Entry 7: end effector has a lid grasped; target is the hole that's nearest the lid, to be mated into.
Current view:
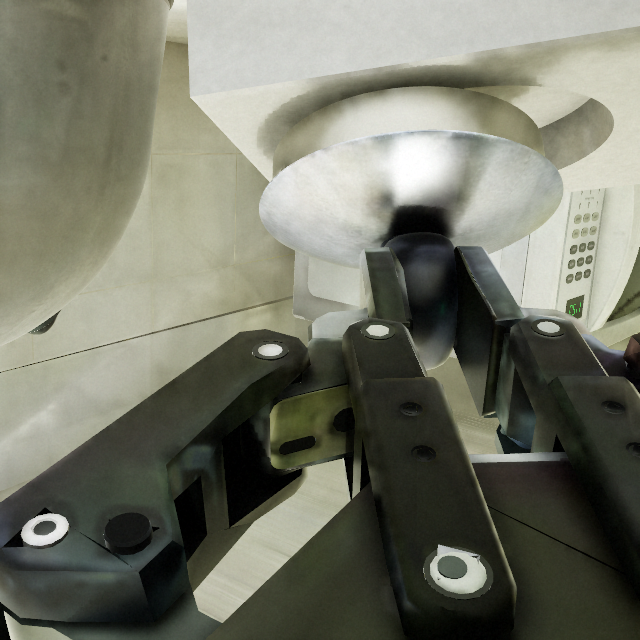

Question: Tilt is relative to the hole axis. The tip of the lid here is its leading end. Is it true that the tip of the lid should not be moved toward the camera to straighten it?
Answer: No

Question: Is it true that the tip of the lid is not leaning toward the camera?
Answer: Yes

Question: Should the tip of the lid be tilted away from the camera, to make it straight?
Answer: No

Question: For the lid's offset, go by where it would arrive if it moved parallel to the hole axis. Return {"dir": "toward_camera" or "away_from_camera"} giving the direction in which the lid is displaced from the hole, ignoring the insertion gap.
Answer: {"dir": "toward_camera"}

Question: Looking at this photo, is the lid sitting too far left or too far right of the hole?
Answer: It's sitting too far left.

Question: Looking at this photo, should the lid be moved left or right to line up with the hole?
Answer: It should be moved right.
